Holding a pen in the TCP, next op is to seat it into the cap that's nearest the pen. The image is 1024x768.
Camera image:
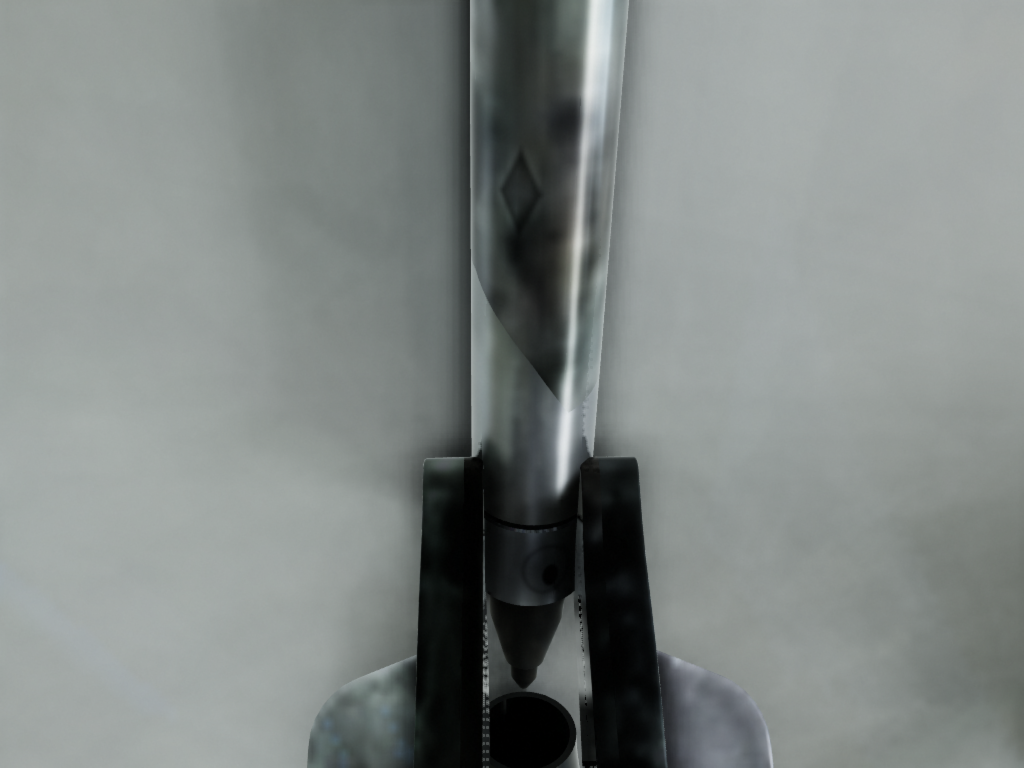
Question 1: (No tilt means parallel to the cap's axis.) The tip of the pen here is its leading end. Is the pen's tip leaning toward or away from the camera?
It's leaning away from the camera.
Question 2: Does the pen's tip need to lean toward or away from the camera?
It needs to lean toward the camera.
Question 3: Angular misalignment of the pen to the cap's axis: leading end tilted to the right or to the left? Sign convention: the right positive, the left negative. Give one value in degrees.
-1
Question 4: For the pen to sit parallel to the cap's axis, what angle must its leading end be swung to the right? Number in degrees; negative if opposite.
1
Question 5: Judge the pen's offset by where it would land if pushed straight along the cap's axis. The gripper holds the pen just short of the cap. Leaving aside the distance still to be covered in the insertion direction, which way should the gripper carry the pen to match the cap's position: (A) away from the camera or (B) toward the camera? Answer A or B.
B
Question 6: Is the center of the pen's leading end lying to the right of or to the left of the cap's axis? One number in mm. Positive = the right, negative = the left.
-0.3
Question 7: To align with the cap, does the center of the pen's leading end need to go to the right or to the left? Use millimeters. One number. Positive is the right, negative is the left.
0.3
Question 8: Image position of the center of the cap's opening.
(524, 731)
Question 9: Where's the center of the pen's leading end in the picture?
(523, 685)
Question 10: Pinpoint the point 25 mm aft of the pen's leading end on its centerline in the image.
(528, 558)
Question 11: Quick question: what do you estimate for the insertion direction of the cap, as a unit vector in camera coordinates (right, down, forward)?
[0.00, 0.88, 0.48]
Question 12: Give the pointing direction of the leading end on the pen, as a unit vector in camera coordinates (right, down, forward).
[-0.02, 0.86, 0.50]
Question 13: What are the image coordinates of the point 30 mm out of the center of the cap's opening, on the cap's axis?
(526, 578)
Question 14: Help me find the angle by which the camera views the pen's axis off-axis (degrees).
41
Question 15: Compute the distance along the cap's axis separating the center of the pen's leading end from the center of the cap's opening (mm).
7.0
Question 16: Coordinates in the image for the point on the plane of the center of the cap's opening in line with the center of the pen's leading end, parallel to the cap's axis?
(523, 718)
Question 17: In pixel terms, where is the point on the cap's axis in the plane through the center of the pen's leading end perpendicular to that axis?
(525, 699)
